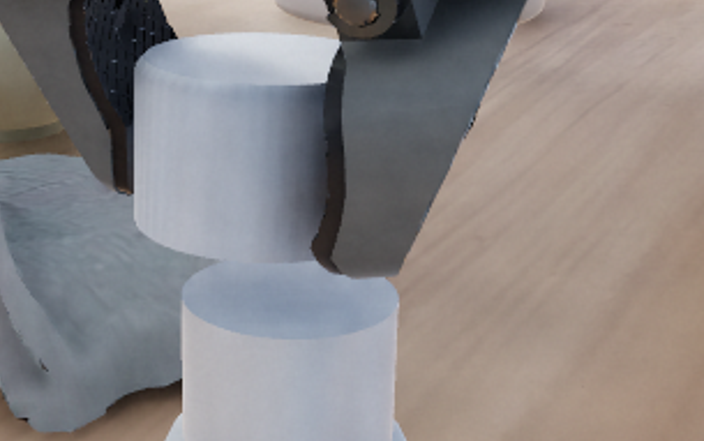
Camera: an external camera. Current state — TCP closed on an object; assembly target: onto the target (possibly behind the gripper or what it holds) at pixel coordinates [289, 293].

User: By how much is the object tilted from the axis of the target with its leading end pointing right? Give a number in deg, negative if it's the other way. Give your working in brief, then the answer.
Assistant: Leading end at (260, 218)
20 mm back along its center line: (264, 84)
If it were straight, that would be at (261, 85)
The difference has a component of 2.5 px right
At about 7.09 px/mm, that's 2.5 / 7.09 = 0.4 mm
Its rear end leans asin(0.4 / 20) = 1° that way, so its leading end points left
Answer: -1
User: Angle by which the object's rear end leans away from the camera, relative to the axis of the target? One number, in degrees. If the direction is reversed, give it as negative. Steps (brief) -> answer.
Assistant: If it were straight, the object would be seen about 70° from end-on
It's seen about 71° from end-on
Its rear end leans 71 - 70 = 1° away from the camera, so its leading end points towards the camera
Answer: 1
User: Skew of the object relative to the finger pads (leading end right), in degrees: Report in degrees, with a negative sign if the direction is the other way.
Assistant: 0
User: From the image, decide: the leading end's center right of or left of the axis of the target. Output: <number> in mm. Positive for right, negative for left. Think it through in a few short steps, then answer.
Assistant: Leading end at (260, 218), target at (289, 293)
Gap along the axis ≈ 11.8 mm
Pushed straight on, it lands at (259, 293)
Its miss has a component of 29.9 px left
Scale that way ≈ 6.76 px/mm
Offset = 29.9 / 6.76 = 4.4 mm
Answer: -4.4
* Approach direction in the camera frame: [0.00, 0.95, 0.30]
